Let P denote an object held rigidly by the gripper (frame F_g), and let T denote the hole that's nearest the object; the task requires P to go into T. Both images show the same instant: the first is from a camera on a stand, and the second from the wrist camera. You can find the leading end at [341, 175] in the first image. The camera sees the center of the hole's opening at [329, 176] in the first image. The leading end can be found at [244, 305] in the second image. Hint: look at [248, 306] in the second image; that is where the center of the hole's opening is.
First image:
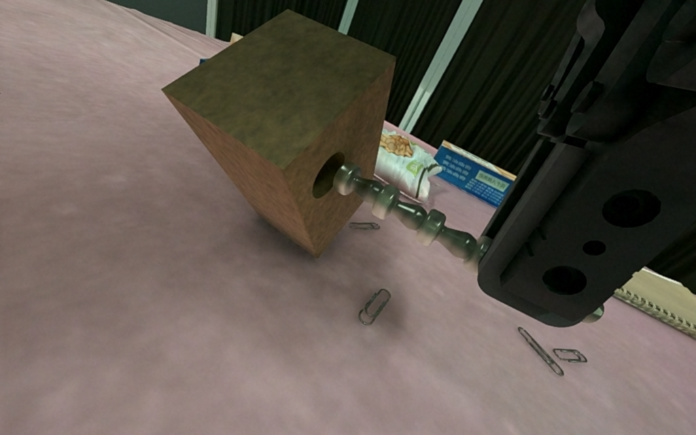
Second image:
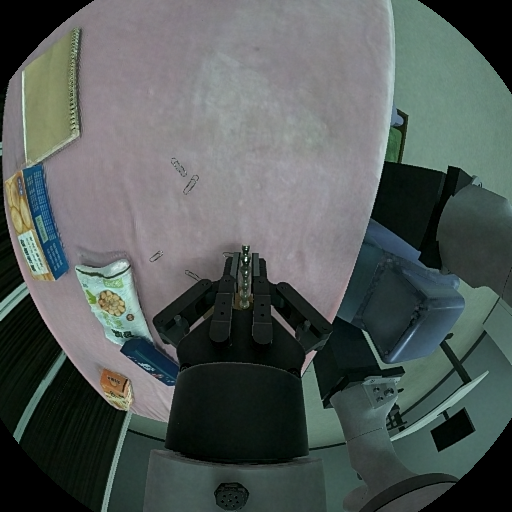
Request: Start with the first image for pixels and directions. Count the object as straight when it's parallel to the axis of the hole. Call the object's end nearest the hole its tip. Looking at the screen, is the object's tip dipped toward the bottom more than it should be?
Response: Yes
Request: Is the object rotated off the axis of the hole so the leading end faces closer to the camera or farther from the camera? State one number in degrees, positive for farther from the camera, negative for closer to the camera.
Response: 2
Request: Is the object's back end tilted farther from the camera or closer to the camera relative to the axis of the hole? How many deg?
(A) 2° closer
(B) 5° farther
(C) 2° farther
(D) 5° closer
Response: A
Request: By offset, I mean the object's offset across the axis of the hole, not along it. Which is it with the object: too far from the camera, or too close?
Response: Too far from the camera, 4.8 mm.
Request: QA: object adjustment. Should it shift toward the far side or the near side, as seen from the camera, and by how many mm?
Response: Near side, 4.8 mm
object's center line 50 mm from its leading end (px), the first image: [478, 249]
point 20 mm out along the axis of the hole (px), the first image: [378, 207]
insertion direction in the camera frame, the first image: [-0.81, -0.54, 0.24]
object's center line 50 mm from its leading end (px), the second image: [245, 271]
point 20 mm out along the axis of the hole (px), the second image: [249, 293]
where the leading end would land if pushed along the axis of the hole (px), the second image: [244, 306]
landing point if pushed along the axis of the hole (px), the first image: [337, 172]
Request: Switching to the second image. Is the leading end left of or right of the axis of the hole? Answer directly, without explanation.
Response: left
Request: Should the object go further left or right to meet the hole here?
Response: right
